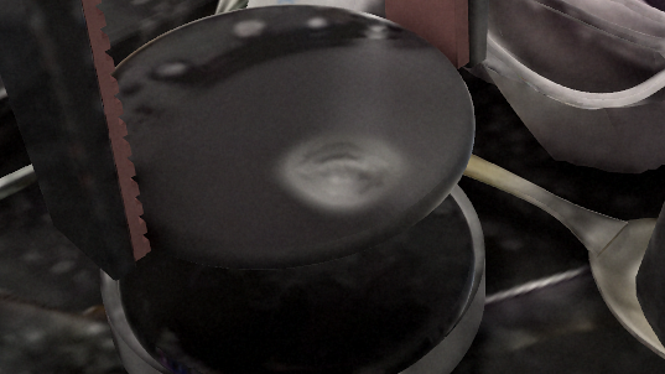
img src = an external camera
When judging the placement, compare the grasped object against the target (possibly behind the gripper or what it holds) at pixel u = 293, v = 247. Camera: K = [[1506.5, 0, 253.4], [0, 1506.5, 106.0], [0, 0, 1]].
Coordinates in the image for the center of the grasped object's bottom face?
(275, 133)
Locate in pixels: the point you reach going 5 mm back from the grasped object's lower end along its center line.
(273, 111)
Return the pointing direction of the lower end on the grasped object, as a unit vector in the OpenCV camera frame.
[0.09, 0.78, 0.61]
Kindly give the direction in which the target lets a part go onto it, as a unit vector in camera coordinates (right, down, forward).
[0.11, 0.78, 0.62]
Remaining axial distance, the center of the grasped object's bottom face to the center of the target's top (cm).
3.44 cm
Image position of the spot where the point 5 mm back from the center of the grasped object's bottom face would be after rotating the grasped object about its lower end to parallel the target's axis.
(272, 111)
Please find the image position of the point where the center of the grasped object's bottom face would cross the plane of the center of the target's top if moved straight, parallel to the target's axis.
(293, 270)
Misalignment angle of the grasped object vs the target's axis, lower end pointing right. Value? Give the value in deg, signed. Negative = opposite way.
-0.9
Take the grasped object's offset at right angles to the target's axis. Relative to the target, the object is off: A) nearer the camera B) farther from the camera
A
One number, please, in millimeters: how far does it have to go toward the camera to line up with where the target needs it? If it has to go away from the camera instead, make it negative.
-6.2 mm
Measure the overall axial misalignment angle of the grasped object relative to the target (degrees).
1.1 deg
